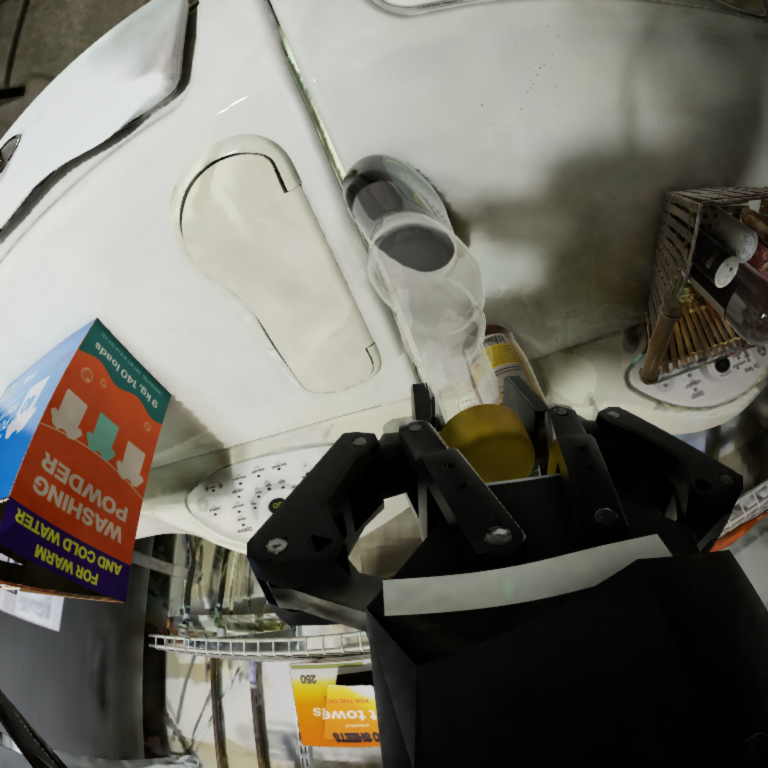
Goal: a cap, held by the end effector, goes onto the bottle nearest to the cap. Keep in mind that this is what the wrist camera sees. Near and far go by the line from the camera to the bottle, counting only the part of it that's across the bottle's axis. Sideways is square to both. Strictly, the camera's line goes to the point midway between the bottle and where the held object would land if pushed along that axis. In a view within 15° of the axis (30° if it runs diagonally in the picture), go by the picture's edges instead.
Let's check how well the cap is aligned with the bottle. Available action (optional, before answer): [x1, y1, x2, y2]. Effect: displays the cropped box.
[410, 350, 610, 550]
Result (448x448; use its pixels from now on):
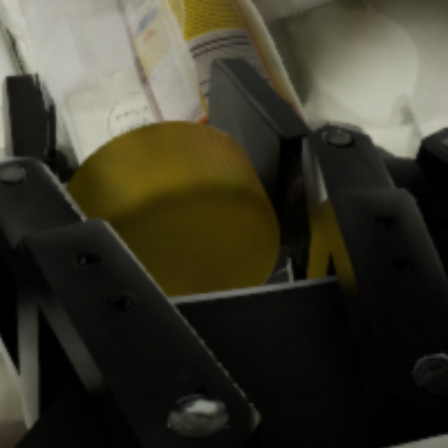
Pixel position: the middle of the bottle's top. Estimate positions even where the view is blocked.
[126, 106]
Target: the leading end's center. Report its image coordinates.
[158, 203]
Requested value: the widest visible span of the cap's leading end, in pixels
200
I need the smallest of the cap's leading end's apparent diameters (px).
148
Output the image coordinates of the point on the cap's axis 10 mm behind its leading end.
[172, 241]
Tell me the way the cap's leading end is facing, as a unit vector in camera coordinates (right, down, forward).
[-0.02, -0.51, 0.86]
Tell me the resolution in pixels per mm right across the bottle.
5.6
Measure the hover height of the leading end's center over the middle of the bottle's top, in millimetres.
17.4
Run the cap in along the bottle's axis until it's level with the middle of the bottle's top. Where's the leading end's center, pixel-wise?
[134, 125]
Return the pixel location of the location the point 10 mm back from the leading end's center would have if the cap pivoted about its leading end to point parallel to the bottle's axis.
[173, 252]
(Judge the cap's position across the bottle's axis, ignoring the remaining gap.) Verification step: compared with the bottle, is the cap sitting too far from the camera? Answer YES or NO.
YES
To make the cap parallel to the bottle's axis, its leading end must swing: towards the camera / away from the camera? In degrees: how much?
18° towards
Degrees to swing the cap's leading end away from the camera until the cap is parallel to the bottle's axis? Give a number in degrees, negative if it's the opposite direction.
-18
